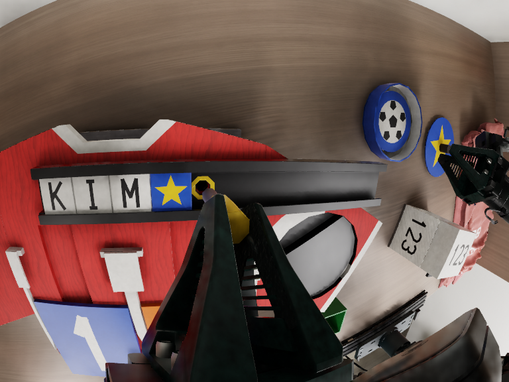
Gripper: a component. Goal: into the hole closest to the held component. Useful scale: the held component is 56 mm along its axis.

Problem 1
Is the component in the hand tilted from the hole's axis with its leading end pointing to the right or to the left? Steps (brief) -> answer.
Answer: Leading end at (208, 193)
50 mm back along its center line: (228, 223)
If it were straight, that would be at (223, 225)
The difference has a component of 6.2 px to the right
At about 2.14 px/mm, that's 6.2 / 2.14 = 2.9 mm
Its back end leans asin(2.9 / 50) = 3° that way, so its leading end points to the left
Answer: left
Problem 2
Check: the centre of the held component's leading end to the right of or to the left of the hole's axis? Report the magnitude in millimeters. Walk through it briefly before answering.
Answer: Leading end at (208, 193), hole at (202, 187)
Gap along the axis ≈ 27.6 mm
Pushed straight in, it lands at (203, 183)
Its miss has a component of 2.6 px to the right
Scale that way ≈ 1.32 px/mm
Offset = 2.6 / 1.32 = 2.0 mm
Answer: right, 2.0 mm
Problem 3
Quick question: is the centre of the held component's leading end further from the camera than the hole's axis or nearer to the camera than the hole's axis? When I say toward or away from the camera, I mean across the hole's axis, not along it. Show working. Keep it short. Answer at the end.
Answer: Leading end at (208, 193), hole at (202, 187)
Gap along the axis ≈ 27.6 mm
Pushed straight in, it lands at (203, 183)
Its miss has a component of 4.2 px nearer to the camera
Scale that way ≈ 1.27 px/mm
Offset = 4.2 / 1.27 = 3.3 mm
Answer: nearer
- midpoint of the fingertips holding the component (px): (232, 202)
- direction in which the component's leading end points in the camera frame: [-0.36, -0.27, 0.89]
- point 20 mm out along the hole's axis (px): (206, 195)
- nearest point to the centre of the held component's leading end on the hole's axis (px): (207, 199)
